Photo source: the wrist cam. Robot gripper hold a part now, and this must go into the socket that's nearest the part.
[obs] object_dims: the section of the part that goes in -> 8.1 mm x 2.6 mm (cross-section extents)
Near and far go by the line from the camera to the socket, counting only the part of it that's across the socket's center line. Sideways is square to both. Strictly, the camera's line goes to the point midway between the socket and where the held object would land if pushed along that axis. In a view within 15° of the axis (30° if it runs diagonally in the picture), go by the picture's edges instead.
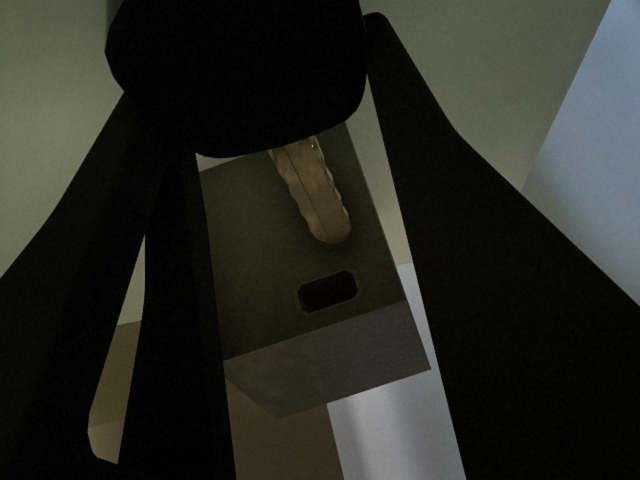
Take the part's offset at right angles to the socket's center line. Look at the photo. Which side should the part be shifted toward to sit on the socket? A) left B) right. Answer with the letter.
A
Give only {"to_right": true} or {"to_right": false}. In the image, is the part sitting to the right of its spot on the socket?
{"to_right": true}
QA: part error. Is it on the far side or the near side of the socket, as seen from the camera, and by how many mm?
Far side, 8.5 mm
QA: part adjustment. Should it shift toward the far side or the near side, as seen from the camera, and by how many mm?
Near side, 8.5 mm
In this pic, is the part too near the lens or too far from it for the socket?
Too far
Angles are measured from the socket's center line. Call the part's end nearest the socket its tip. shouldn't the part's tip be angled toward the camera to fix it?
no
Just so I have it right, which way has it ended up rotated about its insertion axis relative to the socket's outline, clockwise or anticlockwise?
Clockwise
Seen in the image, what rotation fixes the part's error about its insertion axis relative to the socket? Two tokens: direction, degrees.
anticlockwise 4
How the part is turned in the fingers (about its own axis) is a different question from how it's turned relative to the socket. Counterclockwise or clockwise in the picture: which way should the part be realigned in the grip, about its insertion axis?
clockwise
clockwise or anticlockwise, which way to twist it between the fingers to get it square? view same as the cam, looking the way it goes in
clockwise
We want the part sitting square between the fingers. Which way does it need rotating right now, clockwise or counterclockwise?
It needs rotating clockwise, by 4°.
